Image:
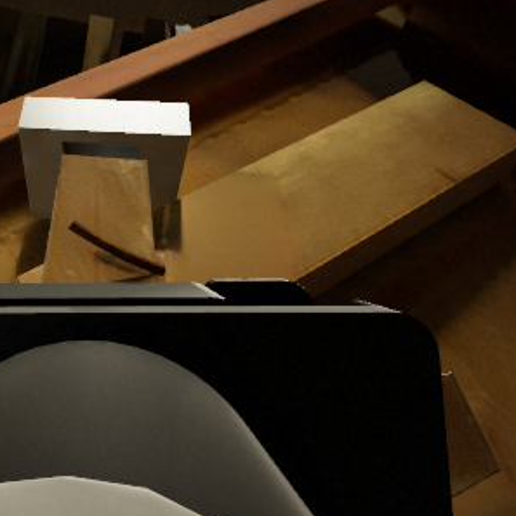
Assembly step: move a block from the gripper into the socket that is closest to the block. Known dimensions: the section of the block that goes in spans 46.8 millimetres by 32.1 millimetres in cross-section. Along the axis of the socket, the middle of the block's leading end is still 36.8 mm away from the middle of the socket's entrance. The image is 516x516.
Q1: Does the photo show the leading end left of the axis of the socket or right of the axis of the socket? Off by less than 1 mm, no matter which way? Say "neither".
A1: Right
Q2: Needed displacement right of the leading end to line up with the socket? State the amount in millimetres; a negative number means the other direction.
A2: -3
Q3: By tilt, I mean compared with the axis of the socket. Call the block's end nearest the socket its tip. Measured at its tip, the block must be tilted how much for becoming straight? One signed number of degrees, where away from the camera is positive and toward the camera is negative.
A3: -13°
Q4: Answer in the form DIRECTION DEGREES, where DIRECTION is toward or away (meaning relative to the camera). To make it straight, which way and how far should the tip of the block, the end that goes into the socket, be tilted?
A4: toward 13
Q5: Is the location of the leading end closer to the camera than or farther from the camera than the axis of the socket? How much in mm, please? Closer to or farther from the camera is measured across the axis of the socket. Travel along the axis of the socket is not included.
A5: 26 mm closer
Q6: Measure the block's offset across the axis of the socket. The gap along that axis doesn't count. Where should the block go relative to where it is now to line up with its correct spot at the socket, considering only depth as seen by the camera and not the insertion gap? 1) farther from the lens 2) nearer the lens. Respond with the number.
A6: 1
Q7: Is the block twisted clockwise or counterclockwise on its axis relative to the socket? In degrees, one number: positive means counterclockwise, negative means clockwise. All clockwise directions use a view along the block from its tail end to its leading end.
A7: -2
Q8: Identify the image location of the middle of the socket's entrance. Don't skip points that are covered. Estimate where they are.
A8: (101, 162)
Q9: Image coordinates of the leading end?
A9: (105, 181)
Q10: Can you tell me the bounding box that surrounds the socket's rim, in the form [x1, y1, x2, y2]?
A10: [62, 141, 137, 181]
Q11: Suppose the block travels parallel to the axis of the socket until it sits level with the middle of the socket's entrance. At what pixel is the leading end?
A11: (109, 131)
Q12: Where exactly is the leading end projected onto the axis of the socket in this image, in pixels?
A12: (97, 210)
